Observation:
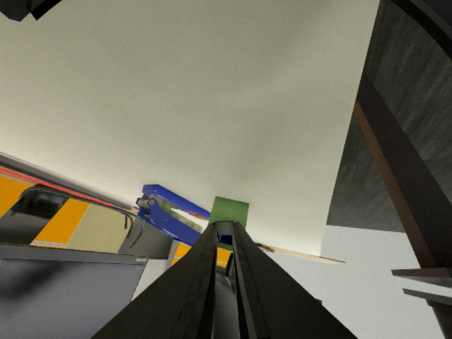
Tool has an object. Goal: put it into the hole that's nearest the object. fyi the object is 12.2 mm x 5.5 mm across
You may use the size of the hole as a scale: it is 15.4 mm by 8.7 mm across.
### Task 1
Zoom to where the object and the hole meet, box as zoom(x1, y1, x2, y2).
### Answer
zoom(170, 200, 270, 300)
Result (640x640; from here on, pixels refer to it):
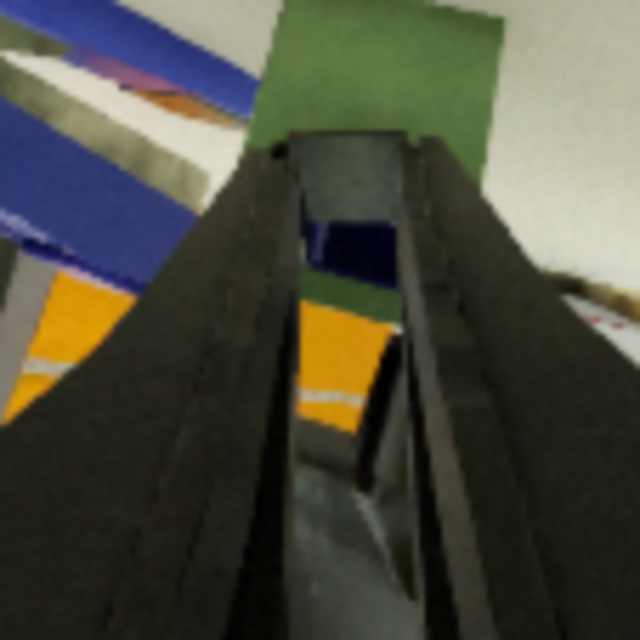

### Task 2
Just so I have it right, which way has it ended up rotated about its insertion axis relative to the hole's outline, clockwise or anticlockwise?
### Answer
Anticlockwise

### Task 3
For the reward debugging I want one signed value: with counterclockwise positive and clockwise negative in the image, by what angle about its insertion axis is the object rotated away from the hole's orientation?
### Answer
13°

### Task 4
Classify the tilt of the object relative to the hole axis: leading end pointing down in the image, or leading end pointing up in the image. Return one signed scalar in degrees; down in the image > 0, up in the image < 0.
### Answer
9

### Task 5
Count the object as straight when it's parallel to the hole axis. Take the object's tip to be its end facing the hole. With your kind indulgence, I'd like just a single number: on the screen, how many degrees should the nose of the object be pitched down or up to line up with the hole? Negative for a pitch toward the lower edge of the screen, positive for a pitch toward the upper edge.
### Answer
+9°

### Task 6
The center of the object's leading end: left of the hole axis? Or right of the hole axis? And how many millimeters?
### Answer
Left, 3 mm

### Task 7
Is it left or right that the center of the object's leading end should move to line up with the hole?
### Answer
Right

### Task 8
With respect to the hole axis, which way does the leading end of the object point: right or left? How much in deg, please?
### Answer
0°

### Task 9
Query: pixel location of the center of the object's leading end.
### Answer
(352, 240)

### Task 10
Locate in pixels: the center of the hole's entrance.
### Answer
(373, 241)

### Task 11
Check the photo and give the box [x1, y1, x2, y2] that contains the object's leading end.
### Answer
[304, 217, 399, 264]

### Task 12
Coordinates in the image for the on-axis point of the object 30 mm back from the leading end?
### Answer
(347, 169)

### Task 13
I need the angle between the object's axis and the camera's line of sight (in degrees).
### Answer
13°

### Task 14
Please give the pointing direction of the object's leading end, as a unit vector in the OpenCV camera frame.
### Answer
[0.01, 0.64, 0.77]

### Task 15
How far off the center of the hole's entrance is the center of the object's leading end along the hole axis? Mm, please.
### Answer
Unclear when looking along the axis: roughly 0 to 13 mm. A look from the side would settle it.

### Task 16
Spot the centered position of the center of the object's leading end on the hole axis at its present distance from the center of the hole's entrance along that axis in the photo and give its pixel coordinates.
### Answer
(373, 238)

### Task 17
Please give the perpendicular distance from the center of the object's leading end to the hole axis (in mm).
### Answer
3 mm
